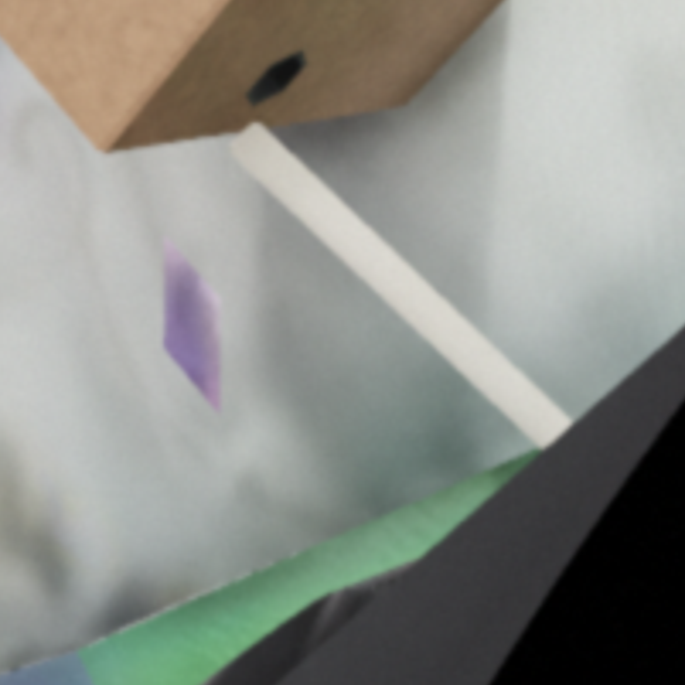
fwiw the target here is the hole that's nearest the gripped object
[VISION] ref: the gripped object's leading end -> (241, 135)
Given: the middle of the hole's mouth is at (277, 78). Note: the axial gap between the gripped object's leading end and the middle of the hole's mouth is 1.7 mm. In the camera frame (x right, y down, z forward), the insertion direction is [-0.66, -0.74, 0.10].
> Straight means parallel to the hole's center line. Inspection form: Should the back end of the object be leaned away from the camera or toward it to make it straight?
The back end should be leaned 10.0° toward the camera.

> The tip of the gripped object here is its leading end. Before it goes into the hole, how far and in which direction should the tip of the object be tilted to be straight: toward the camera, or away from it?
10.0° away from the camera

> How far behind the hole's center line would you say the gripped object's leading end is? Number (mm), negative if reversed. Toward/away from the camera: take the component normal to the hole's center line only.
0.6

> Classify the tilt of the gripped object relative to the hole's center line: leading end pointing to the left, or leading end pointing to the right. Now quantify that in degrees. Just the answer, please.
4.9° left

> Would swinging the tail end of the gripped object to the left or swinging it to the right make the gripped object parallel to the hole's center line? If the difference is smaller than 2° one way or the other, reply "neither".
left

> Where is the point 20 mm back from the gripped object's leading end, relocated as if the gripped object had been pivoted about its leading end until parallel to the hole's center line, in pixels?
(387, 301)

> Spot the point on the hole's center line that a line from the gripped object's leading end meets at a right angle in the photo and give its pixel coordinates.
(289, 92)

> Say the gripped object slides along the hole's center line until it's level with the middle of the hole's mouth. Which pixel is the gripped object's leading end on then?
(229, 121)

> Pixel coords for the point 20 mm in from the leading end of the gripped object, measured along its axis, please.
(402, 288)

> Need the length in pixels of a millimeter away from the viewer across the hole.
3.7
